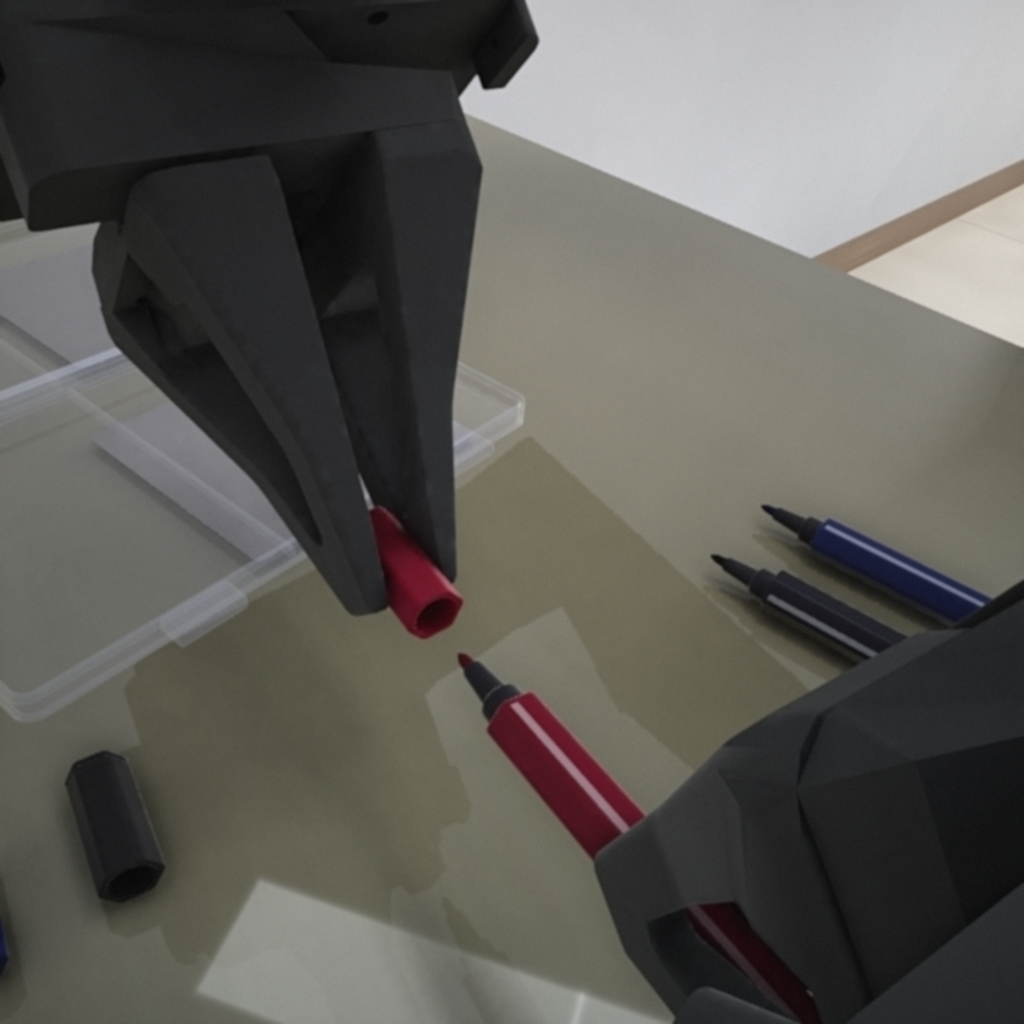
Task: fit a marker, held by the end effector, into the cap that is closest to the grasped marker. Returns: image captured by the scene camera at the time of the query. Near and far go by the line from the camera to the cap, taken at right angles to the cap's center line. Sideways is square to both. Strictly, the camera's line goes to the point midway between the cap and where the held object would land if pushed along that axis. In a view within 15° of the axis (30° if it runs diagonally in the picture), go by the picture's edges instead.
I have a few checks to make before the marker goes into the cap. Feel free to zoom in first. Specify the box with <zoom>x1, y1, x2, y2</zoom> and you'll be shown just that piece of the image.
<zoom>310, 580, 570, 840</zoom>
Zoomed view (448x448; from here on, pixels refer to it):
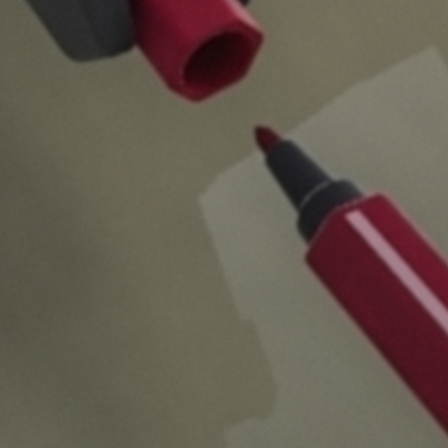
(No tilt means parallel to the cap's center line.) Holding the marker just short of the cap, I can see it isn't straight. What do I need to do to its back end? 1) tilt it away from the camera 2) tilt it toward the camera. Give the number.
1
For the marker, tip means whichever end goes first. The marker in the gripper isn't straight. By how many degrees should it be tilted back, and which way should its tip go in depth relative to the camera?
6°, tip toward the camera
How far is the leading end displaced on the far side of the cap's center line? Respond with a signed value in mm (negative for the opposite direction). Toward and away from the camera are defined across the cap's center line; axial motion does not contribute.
2.3
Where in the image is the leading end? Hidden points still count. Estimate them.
(255, 126)
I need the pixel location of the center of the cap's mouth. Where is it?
(217, 62)
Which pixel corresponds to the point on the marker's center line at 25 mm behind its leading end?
(396, 288)
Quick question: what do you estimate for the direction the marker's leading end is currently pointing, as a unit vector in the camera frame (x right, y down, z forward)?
[-0.55, -0.49, 0.67]
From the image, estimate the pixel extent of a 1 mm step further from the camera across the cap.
5.6
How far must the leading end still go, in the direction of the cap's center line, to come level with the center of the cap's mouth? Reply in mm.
7.6 mm
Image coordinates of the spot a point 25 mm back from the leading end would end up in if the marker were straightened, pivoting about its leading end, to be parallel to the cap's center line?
(395, 307)
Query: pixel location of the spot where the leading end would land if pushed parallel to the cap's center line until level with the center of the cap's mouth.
(218, 78)
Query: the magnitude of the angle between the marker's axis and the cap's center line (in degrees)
6 deg
